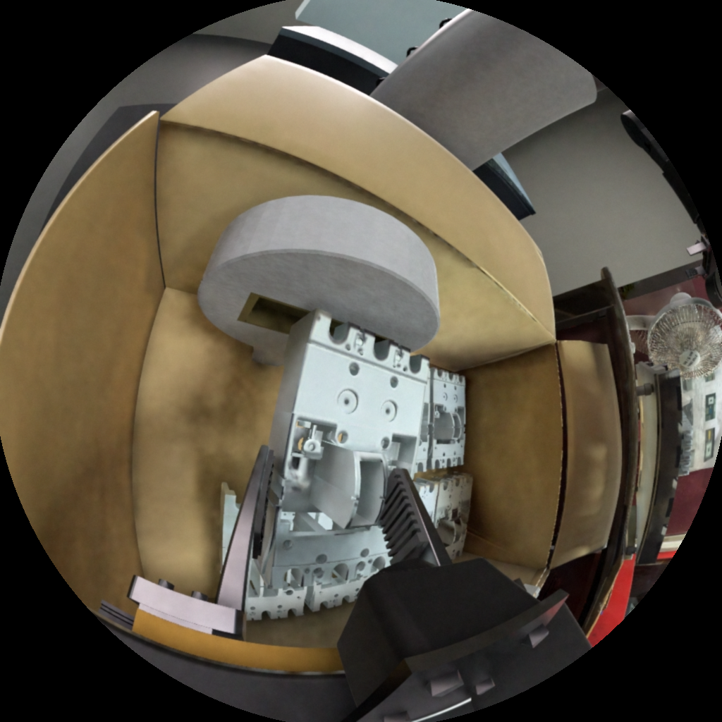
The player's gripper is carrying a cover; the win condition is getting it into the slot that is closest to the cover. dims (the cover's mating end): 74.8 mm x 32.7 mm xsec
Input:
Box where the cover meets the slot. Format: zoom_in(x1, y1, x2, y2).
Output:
zoom_in(90, 170, 520, 600)
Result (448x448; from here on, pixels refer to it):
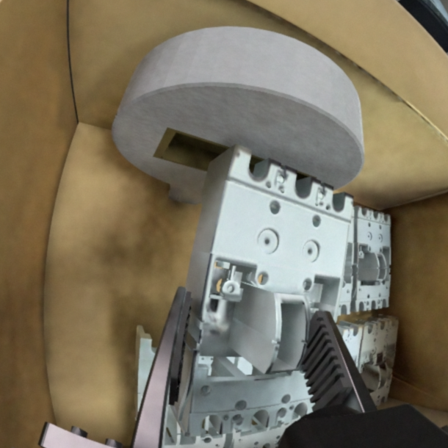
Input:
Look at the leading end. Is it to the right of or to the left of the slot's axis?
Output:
Right
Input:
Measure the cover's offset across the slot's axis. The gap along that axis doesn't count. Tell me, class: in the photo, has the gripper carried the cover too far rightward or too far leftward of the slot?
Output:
It has carried it too far rightward.
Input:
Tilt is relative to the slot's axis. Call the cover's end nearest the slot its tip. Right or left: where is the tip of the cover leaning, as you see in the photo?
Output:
right
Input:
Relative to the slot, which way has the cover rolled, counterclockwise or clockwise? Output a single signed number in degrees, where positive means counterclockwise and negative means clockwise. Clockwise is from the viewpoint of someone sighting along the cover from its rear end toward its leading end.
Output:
1
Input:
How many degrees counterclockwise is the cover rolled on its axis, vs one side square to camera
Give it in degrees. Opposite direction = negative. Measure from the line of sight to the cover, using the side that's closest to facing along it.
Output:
-33
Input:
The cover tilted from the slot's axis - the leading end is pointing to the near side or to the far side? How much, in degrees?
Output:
1° to the near side
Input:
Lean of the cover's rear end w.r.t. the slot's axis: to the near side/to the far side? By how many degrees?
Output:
1° to the far side
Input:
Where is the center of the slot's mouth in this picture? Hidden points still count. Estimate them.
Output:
[234, 166]
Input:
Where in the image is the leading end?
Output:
[284, 179]
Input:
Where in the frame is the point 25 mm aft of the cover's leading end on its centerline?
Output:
[276, 225]
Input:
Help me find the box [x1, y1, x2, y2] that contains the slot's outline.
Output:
[161, 132, 309, 189]
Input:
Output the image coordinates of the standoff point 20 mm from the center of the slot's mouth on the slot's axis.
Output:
[230, 201]
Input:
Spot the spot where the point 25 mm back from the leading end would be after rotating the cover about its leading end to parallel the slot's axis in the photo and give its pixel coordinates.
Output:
[281, 225]
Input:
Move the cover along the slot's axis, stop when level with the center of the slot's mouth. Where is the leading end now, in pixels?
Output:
[285, 170]
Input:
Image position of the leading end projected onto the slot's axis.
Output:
[233, 175]
